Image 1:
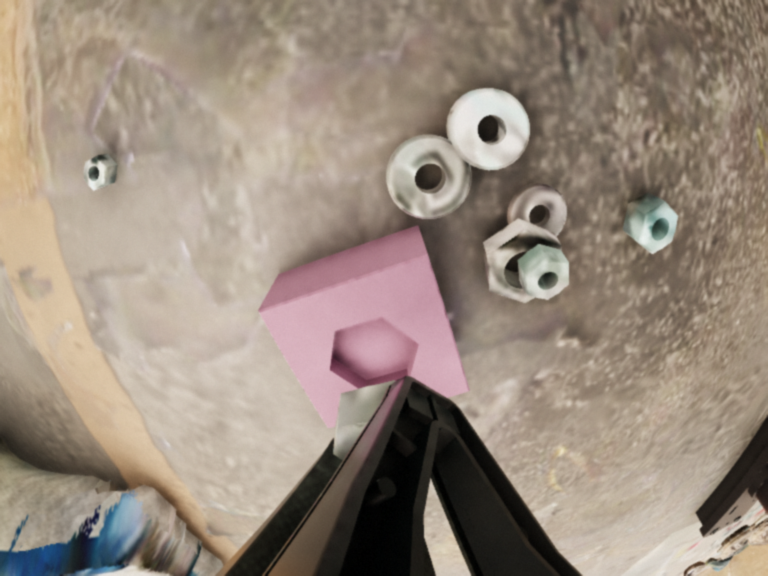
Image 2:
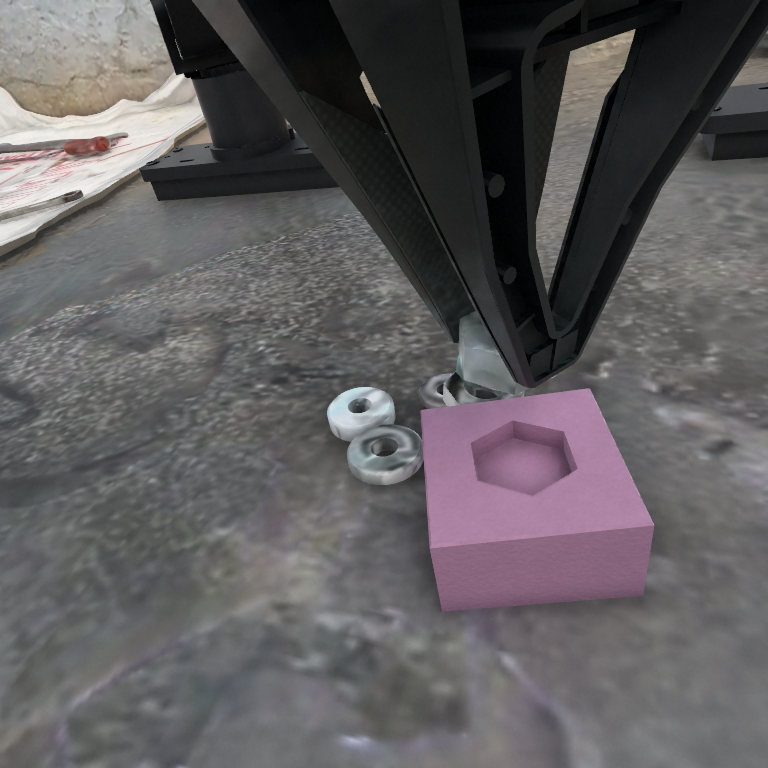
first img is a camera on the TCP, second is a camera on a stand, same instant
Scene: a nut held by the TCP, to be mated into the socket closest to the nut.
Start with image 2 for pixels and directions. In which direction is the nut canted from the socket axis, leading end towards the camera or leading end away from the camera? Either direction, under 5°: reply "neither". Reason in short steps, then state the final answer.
Leading end at (505, 365)
10 mm back along its center line: (509, 325)
If it were straight, that would be at (503, 324)
The difference has a component of 0.5 px towards the camera
At about 2.59 px/mm, that's 0.5 / 2.59 = 0.2 mm
Its back end leans asin(0.2 / 10) = 1° that way, so its leading end points away from the camera
Final answer: neither

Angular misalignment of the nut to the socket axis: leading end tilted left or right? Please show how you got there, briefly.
Leading end at (505, 365)
10 mm back along its center line: (509, 325)
If it were straight, that would be at (503, 324)
The difference has a component of 5.8 px right
At about 5.06 px/mm, that's 5.8 / 5.06 = 1.1 mm
Its back end leans asin(1.1 / 10) = 6° that way, so its leading end points left
Final answer: left

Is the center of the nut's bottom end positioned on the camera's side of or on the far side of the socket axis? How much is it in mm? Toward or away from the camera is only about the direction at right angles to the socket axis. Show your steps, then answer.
Image 2: leading end at (505, 365), socket at (521, 455)
Image 1: leading end at (383, 412), socket at (373, 357)
Let g be the gap along the axis, d the offset away from image 2's camera, and s the offset to the right in image 2
s ≈ -2.5 mm
In image 2 it looks 19.1 mm out along the axis: 0.72 g + 0.7 d + 0.01 s = 19.1
In image 1 it looks 2.4 mm across the axis (right is positive): 0.97 d + 0.23 s = 2.4
Solving: g = 23.6 mm, d = 3.1 mm
Final answer: far side, 3.1 mm
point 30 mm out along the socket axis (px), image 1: (371, 444)
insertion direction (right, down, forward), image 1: [-0.01, -0.44, 0.90]
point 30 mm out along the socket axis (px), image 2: (517, 347)
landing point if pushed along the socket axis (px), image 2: (510, 446)
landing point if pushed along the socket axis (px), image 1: (382, 348)

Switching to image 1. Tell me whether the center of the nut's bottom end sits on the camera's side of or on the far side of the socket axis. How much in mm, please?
camera's side, 3.1 mm

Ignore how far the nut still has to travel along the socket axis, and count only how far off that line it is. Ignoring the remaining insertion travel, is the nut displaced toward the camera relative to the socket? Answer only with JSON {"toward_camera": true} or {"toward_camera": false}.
{"toward_camera": true}
